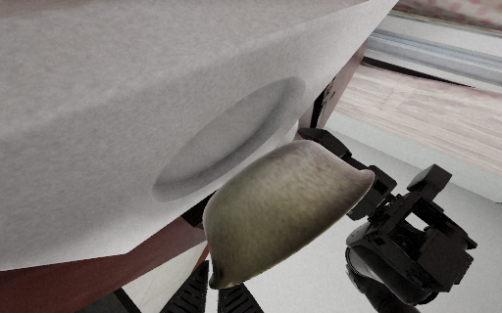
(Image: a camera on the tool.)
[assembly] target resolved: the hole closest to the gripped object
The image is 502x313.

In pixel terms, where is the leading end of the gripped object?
(251, 168)
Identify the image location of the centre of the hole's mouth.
(236, 147)
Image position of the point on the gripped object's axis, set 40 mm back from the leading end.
(287, 221)
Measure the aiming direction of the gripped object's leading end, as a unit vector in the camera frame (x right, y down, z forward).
[-0.56, -0.81, 0.18]
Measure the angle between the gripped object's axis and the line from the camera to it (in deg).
83 degrees
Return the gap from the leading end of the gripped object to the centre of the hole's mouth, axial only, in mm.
9.5 mm
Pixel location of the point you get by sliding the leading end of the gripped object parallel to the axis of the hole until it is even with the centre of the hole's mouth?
(242, 157)
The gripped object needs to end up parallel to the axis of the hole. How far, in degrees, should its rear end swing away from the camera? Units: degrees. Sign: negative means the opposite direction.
+1
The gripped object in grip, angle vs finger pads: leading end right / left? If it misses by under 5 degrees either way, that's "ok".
Left
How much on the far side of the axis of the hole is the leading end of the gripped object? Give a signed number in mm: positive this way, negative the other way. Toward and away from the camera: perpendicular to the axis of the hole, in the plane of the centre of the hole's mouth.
+32.3
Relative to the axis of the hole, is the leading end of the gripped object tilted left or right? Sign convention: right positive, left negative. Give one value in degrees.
+4
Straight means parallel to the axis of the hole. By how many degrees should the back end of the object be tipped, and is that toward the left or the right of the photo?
4°, toward the right.
